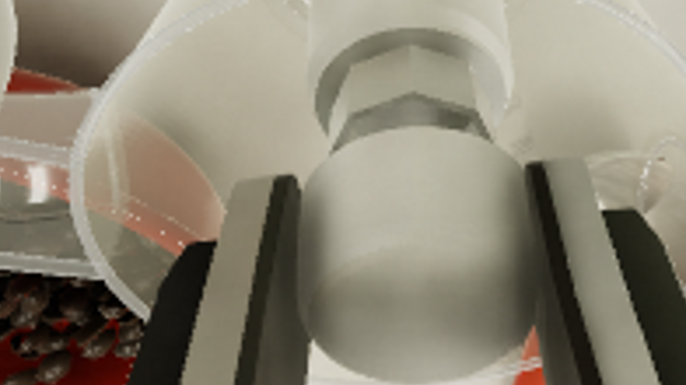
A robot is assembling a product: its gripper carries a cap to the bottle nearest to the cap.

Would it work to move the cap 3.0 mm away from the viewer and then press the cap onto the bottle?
Not yet. Swing the cap's rear end 4.2 degrees away from the viewer, pivoting on its leading end. Then make that move, and slide it straight on.
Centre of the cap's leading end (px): (418, 219)
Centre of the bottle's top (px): (413, 157)
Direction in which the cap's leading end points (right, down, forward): [-0.04, -0.54, 0.84]
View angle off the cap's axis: 47.8 degrees
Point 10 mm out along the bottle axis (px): (416, 209)
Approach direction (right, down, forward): [-0.06, -0.60, 0.80]
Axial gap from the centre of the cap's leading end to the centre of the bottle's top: 14.2 mm
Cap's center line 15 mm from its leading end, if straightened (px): (423, 325)
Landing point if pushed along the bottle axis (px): (414, 143)
